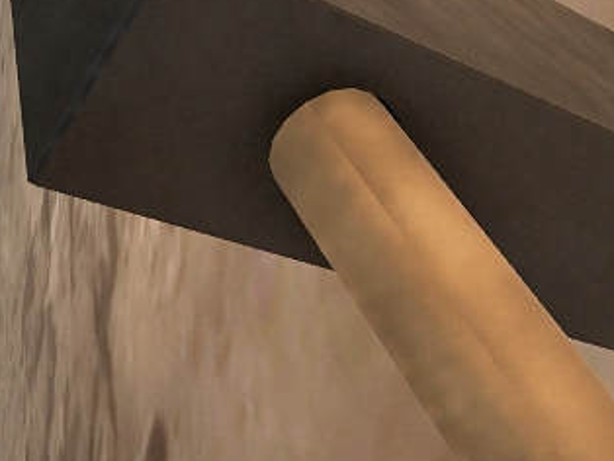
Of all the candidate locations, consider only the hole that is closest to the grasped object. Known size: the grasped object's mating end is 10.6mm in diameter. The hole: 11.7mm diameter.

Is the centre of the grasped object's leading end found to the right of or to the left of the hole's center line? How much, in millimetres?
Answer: left, 0.5 mm

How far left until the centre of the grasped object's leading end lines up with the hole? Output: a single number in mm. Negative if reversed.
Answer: -0.5
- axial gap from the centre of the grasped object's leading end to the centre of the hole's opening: 2.4 mm

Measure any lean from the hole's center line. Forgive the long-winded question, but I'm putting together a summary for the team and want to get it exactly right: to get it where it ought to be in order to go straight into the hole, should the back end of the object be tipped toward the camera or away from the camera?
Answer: Toward
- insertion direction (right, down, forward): [-0.34, -0.55, 0.76]
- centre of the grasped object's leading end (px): (328,140)
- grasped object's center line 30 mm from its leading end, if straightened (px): (454,417)
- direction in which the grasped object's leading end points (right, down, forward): [-0.51, -0.59, 0.63]

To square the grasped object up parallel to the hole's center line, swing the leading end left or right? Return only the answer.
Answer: right
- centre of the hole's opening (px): (339,148)
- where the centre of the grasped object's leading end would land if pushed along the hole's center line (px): (321,124)
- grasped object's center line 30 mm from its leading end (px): (528,417)

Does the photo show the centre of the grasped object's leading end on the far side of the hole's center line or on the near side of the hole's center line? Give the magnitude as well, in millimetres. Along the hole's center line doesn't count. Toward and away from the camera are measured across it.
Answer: near side, 3.2 mm

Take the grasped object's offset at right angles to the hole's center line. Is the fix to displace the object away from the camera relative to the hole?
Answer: Yes
